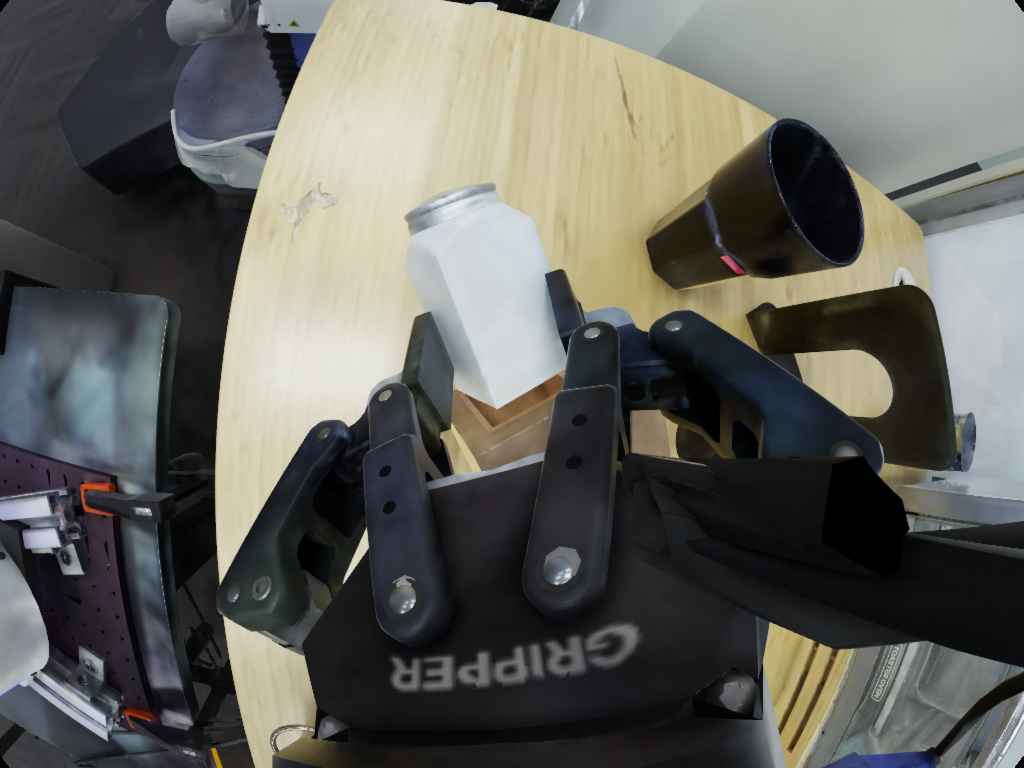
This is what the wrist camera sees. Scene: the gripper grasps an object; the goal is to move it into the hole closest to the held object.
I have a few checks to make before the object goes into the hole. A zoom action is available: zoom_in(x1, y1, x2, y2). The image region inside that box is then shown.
zoom_in(280, 180, 780, 680)
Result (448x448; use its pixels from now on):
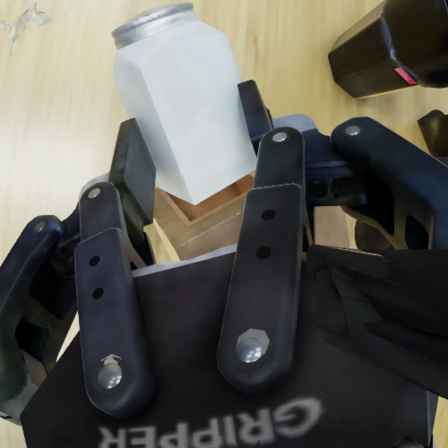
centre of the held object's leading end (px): [210, 176]
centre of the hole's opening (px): [210, 187]
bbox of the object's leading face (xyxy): [157, 152, 269, 206]
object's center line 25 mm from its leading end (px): [189, 117]
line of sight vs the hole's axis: 61°
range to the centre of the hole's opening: 18.4 cm
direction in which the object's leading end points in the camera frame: [0.33, 0.87, 0.36]
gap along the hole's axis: 18.1 mm
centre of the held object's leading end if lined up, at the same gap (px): [198, 154]
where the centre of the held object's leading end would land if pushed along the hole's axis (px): [224, 211]

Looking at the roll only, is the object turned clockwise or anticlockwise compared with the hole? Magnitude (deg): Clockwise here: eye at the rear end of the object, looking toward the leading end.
9° anticlockwise

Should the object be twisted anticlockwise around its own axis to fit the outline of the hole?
no

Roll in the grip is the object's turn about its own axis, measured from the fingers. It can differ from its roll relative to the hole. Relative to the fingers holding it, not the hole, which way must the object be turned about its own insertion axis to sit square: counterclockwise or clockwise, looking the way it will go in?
Clockwise

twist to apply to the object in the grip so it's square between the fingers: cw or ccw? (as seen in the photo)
cw

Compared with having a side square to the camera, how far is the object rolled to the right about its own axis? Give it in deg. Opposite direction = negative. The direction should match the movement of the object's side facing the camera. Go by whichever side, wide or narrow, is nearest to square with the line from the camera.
24

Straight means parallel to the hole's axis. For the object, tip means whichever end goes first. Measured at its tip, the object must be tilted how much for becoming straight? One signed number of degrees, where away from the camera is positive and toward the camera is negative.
+7°

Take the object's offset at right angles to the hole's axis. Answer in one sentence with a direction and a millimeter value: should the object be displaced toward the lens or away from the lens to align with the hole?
It should be displaced 23.8 mm away from the lens.

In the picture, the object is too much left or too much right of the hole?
Too much right

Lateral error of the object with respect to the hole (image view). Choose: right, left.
Right
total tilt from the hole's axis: 7°
